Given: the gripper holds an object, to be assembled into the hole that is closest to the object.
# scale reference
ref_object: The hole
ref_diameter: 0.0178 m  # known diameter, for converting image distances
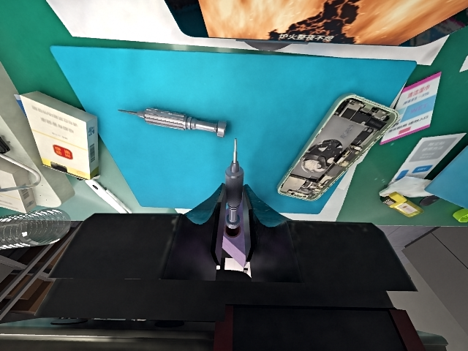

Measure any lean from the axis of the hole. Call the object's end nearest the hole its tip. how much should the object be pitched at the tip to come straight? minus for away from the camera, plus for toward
+2°
